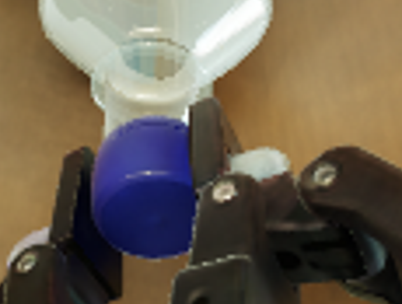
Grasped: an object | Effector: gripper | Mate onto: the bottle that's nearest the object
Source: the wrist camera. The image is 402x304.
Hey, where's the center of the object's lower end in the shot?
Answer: (154, 159)
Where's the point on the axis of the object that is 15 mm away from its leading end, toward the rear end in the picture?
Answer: (155, 200)
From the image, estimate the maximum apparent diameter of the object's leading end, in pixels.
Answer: 114
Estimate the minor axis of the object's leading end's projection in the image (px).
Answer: 87
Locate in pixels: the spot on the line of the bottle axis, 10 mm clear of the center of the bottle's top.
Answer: (146, 171)
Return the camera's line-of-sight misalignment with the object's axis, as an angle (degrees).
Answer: 40.1
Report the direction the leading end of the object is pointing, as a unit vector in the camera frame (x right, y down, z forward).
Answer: [-0.04, -0.53, 0.85]
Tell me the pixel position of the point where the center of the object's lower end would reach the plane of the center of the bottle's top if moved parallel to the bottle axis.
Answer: (154, 140)
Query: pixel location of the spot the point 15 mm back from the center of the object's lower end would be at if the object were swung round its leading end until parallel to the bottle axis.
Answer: (151, 209)
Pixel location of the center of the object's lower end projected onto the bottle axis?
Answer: (147, 159)
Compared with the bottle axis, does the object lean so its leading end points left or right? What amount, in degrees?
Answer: 3.1° left
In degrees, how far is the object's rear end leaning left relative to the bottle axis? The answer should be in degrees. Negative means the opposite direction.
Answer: -3.1
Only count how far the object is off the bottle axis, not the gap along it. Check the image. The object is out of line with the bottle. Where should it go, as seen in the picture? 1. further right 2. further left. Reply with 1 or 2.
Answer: 2
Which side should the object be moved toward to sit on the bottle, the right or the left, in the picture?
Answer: left
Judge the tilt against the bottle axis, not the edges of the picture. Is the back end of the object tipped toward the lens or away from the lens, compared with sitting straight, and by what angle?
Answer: Toward the lens, 13.0°
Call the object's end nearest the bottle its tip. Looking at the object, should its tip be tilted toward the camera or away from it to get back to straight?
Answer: toward
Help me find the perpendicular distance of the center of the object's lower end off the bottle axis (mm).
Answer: 2
